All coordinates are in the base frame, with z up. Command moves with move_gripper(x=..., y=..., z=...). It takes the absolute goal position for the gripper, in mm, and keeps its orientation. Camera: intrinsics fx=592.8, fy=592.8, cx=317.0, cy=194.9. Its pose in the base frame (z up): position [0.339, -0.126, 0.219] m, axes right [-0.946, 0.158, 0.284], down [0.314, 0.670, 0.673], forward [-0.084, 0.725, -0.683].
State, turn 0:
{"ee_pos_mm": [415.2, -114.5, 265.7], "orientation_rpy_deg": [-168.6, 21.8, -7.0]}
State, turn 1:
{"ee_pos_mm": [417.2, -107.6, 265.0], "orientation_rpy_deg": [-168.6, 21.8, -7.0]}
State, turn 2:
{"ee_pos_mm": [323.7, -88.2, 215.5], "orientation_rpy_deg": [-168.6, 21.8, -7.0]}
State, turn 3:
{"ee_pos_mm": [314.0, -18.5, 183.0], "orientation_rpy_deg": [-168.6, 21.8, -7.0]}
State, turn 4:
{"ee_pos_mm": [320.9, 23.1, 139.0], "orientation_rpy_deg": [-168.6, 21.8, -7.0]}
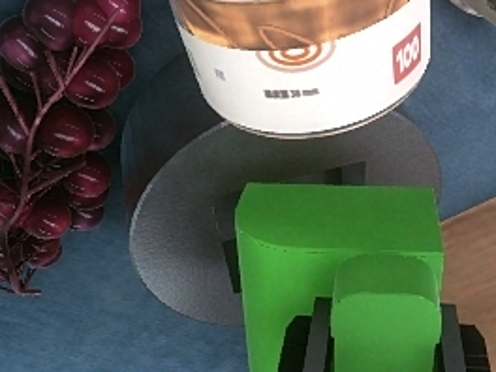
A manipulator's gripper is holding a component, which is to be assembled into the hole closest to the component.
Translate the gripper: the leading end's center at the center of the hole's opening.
move_gripper(x=330.7, y=46.9, z=98.6)
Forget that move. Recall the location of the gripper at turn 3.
[314.0, -18.5, 183.0]
